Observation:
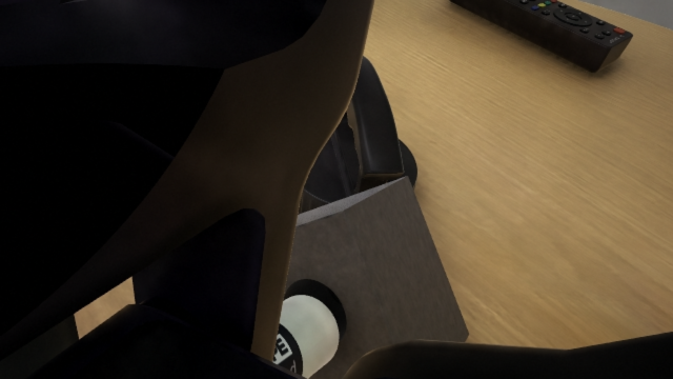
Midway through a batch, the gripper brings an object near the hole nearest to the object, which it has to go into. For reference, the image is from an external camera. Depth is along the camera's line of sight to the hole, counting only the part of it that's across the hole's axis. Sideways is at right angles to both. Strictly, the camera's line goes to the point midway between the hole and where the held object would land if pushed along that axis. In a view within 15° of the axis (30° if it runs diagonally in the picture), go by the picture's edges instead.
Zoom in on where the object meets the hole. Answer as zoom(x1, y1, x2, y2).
zoom(240, 219, 400, 379)
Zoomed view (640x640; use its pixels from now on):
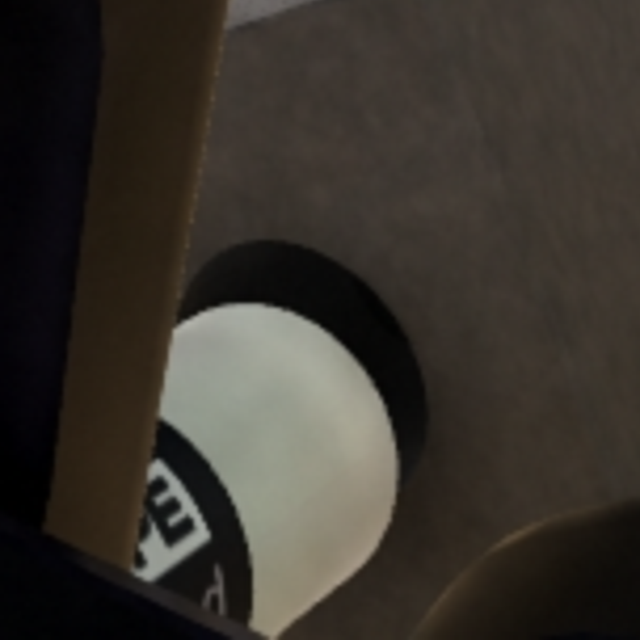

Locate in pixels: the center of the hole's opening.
(297, 379)

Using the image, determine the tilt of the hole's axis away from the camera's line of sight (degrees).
42°

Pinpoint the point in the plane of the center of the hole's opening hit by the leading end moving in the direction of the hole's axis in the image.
(324, 397)

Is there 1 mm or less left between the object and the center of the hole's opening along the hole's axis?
No

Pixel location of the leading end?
(267, 446)

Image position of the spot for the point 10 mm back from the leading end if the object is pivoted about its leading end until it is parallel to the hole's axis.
(173, 527)

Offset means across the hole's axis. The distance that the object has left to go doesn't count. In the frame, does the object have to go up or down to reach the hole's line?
It has to go up in the frame.

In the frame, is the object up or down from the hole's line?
It's down from the line in the frame.

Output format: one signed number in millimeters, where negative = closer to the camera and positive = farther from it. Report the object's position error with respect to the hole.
-0.9

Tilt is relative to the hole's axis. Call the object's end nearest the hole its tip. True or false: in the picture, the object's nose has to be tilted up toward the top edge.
True

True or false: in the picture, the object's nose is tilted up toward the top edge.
False

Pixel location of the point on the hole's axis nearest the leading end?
(238, 428)

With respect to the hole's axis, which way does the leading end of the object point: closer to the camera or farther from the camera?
Farther

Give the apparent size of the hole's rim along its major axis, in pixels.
301 px

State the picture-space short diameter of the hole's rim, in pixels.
221 px
